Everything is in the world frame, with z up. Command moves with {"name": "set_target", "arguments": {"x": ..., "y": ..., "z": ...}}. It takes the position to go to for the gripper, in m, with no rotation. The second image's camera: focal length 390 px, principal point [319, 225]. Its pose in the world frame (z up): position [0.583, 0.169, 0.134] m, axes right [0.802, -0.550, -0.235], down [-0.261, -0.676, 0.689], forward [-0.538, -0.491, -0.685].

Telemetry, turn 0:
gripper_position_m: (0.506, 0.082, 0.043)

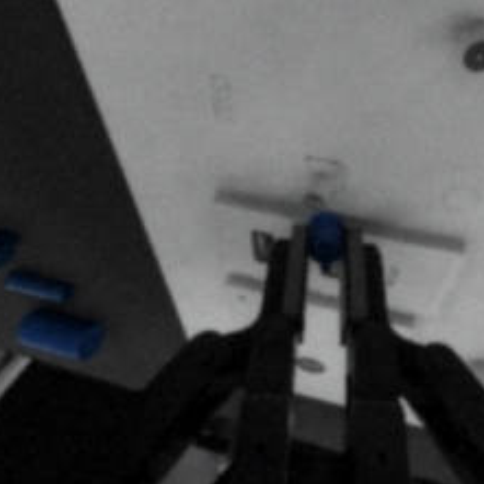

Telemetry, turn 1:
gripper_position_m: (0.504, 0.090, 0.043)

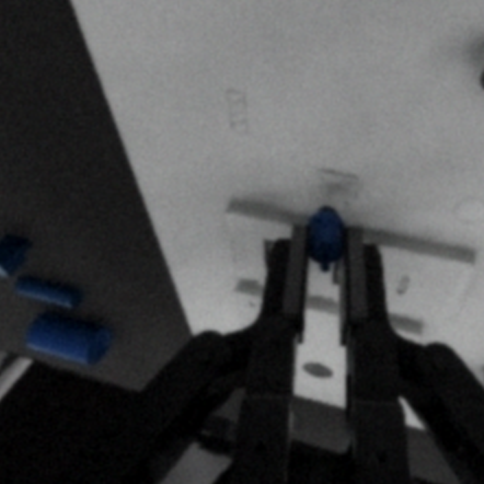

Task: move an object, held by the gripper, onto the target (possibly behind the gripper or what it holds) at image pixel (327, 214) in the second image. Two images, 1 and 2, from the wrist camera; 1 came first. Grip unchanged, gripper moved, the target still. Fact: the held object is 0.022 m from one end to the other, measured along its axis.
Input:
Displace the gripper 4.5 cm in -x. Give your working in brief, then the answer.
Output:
Now at (0.504, 0.090, 0.043)
Move by (-0.045, 0.000, 0.000)
x: 0.504 - 0.045 = 0.459
y: 0.090 + 0.000 = 0.090
z: 0.043 + 0.000 = 0.043
So: {"name": "set_target", "arguments": {"x": 0.459, "y": 0.090, "z": 0.043}}

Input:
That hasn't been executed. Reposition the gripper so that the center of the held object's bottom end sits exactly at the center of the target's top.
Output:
{"name": "set_target", "arguments": {"x": 0.504, "y": 0.090, "z": 0.038}}

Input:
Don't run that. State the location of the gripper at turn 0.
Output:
(0.506, 0.082, 0.043)
